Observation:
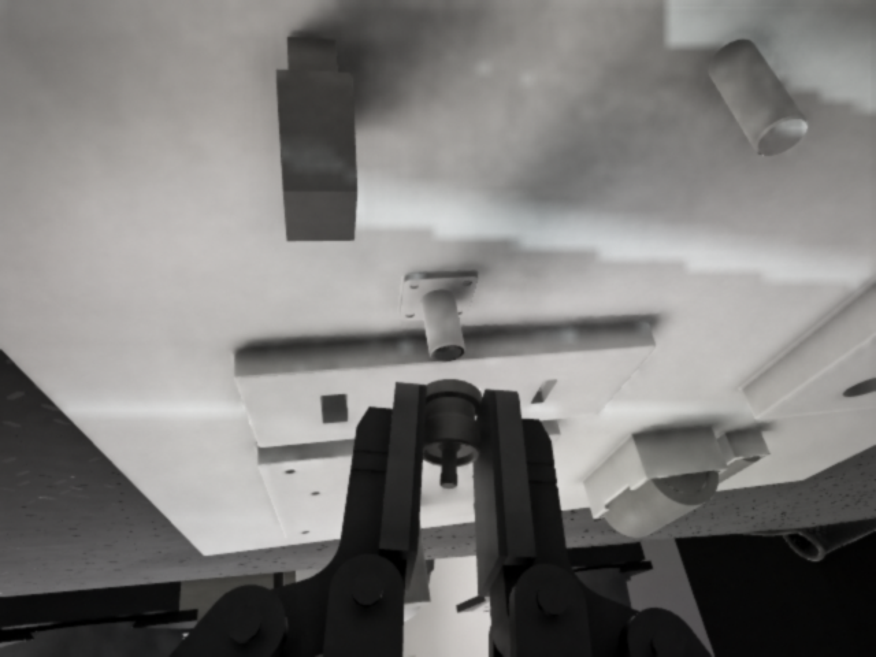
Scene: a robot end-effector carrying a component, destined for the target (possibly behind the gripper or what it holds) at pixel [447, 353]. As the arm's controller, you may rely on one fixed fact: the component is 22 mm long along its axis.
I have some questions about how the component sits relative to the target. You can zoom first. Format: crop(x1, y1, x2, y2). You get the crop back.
crop(340, 320, 580, 560)
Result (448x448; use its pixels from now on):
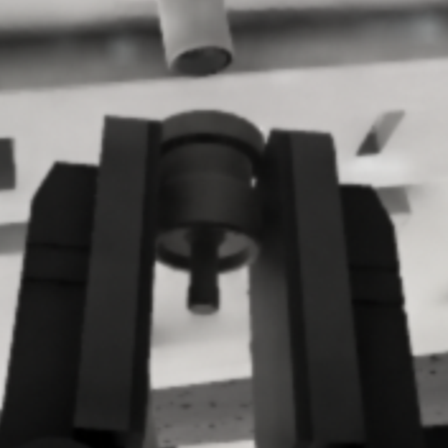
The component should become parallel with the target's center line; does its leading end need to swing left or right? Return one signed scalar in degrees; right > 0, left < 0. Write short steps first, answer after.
Leading end at [206, 140]
20 mm back along its center line: [203, 291]
If it were straight, that would be at [233, 297]
The difference has a component of 28.7 px left
At about 8.69 px/mm, that's 28.7 / 8.69 = 3.3 mm
Its rear end leans asin(3.3 / 20) = 9° that way, so its leading end points right
Answer: -9
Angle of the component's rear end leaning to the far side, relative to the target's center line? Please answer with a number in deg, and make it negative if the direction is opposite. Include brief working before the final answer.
If it were straight, the component would be seen about 66° from end-on
It's seen about 59° from end-on
Its rear end leans 66 - 59 = 7° to the near side, so its leading end points to the far side
Answer: -7
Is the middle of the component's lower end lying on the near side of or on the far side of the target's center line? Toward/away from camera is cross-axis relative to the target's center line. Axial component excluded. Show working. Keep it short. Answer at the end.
Leading end at [206, 140], target at [201, 62]
Gap along the axis ≈ 7.2 mm
Pushed straight on, it lands at [197, 89]
Its miss has a component of 25.2 px to the far side
Scale that way ≈ 3.69 px/mm
Offset = 25.2 / 3.69 = 6.8 mm
Answer: Far side
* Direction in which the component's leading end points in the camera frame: [0.03, -0.79, 0.61]
